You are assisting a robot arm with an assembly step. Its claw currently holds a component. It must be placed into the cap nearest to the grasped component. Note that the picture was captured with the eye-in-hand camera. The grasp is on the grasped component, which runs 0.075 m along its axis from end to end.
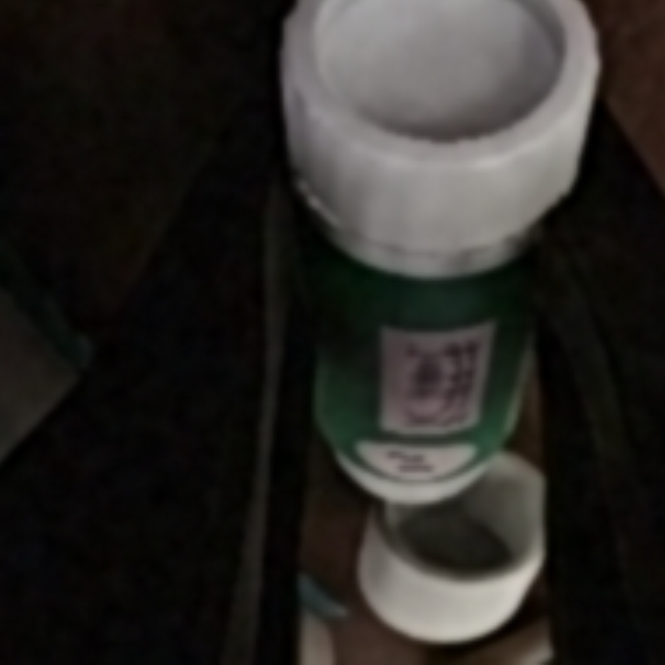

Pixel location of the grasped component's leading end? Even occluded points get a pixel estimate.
(413, 442)
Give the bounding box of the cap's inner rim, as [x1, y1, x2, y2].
[387, 448, 543, 572]
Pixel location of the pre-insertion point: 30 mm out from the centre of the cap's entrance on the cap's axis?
(511, 383)
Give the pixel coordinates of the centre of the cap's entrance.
(465, 509)
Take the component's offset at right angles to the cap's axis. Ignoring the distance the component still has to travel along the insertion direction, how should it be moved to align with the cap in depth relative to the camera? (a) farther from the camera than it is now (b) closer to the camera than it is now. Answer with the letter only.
b
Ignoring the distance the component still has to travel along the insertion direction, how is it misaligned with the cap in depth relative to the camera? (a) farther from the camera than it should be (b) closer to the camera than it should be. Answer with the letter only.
a
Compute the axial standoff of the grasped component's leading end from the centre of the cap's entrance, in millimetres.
10.9 mm
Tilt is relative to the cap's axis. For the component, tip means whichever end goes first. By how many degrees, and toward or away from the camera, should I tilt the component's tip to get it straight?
10 degrees, toward the camera.
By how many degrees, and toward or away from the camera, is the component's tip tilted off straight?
10 degrees, away from the camera.
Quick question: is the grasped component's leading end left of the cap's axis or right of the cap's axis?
Left
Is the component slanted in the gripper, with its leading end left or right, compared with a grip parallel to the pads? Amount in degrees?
Left, 1°
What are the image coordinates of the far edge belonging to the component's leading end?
(431, 383)
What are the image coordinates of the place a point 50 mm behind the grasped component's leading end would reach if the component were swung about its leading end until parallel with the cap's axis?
(485, 158)
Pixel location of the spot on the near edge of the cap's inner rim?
(446, 571)
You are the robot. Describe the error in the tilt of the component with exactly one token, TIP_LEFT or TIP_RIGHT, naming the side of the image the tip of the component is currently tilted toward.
TIP_RIGHT
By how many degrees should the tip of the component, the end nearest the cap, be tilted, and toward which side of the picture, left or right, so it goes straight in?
3° to the left
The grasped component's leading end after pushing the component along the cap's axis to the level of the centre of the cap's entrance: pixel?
(401, 483)
